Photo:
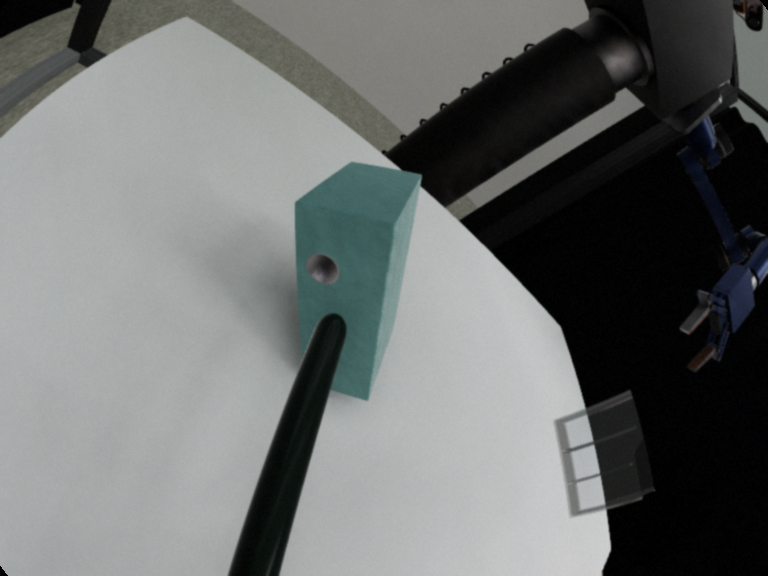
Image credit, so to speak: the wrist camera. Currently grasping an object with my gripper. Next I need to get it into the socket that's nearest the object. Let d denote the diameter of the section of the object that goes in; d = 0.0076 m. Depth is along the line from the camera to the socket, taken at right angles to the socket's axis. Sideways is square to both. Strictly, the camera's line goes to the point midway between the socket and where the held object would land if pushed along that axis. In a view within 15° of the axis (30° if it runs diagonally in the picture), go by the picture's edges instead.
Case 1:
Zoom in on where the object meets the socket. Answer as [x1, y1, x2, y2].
[280, 220, 480, 420]
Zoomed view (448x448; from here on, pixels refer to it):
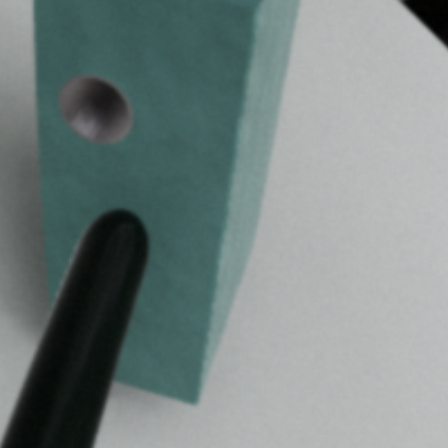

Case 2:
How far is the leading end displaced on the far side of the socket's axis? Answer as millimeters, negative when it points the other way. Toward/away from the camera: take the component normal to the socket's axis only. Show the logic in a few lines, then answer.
Leading end at (125, 216), socket at (95, 109)
Gap along the axis ≈ 11.3 mm
Pushed straight in, it lands at (158, 157)
Its miss has a component of 5.0 px away from the camera
Scale that way ≈ 6.32 px/mm
Offset = 5.0 / 6.32 = 0.8 mm
Answer: 0.8

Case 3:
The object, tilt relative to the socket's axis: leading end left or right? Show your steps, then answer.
Leading end at (125, 216)
20 mm back along its center line: (75, 362)
If it were straight, that would be at (50, 353)
The difference has a component of 25.2 px right
At about 10.96 px/mm, that's 25.2 / 10.96 = 2.3 mm
Its back end leans asin(2.3 / 20) = 7° that way, so its leading end points left
Answer: Left
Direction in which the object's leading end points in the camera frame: [0.13, -0.60, 0.79]
